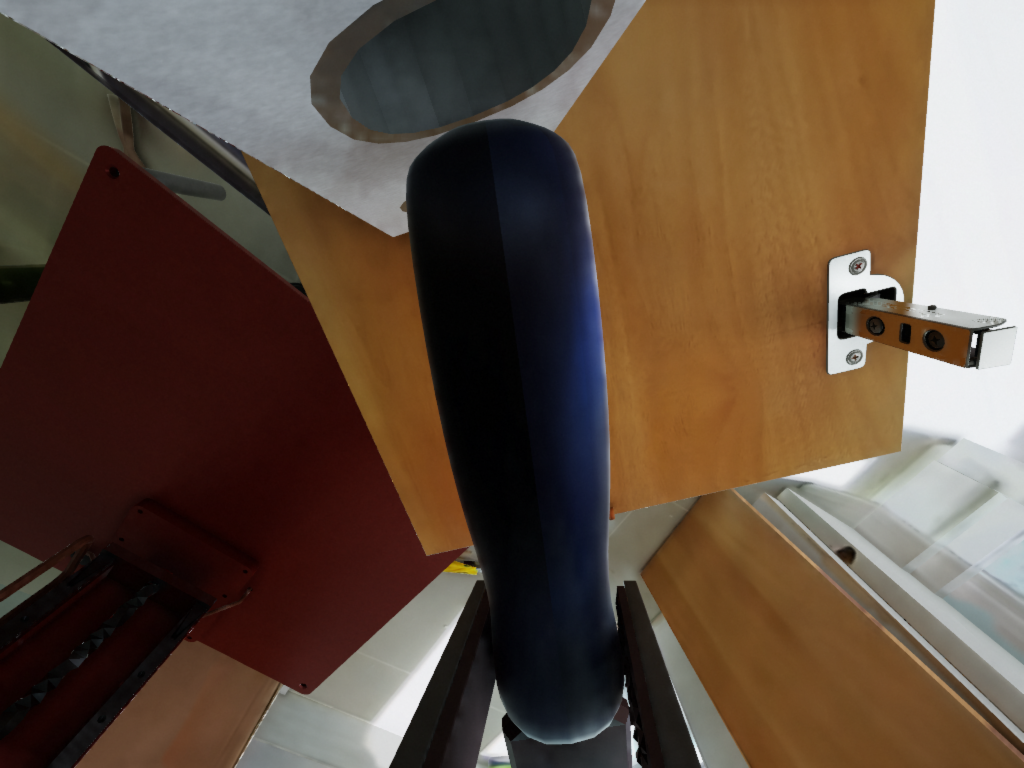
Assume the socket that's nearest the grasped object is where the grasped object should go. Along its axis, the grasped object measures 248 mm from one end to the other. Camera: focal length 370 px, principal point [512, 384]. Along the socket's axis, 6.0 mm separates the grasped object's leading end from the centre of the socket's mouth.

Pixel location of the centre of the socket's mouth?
[466, 72]

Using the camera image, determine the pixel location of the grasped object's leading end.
[483, 132]

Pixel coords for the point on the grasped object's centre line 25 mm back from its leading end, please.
[508, 295]

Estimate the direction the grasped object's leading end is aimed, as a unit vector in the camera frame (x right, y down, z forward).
[-0.15, -0.93, -0.34]

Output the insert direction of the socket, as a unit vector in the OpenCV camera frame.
[-0.32, -0.89, -0.32]

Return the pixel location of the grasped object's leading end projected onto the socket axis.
[481, 121]

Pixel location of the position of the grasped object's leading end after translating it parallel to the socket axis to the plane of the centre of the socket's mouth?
[470, 87]

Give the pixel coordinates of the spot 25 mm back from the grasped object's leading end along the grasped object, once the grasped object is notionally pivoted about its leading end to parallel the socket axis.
[532, 289]

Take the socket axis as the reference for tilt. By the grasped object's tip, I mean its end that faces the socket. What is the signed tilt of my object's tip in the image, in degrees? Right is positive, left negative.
10°

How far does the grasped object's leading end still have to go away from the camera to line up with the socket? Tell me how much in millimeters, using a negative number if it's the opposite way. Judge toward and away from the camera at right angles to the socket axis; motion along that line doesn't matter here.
-5.0
